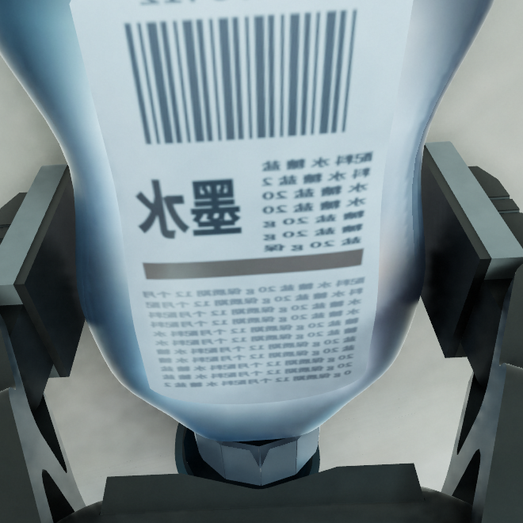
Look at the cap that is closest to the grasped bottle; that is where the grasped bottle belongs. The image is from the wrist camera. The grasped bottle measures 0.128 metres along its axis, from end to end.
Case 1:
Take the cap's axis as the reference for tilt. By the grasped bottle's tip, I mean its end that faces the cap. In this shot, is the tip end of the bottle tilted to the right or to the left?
It's tilted to the right.
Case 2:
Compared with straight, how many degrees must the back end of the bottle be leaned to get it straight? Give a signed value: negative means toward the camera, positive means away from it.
+6°
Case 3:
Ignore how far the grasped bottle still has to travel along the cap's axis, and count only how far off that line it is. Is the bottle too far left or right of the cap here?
right
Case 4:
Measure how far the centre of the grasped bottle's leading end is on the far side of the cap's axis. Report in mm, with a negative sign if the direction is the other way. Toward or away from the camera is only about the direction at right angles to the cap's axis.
3.5
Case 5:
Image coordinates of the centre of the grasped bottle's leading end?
(256, 424)
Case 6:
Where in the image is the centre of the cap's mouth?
(247, 442)
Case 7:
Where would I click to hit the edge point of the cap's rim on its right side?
(310, 451)
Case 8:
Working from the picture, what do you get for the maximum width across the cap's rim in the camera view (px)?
127 px
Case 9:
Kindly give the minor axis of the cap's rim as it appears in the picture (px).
105 px
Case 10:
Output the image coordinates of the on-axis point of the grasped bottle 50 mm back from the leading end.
(250, 289)
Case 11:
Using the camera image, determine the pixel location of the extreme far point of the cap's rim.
(253, 394)
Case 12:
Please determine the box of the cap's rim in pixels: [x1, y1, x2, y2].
[183, 395, 309, 500]
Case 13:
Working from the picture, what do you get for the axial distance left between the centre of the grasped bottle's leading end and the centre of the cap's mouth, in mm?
3.8 mm
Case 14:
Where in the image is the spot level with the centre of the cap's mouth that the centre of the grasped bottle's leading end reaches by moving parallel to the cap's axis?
(255, 433)
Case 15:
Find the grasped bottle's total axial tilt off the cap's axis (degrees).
8°
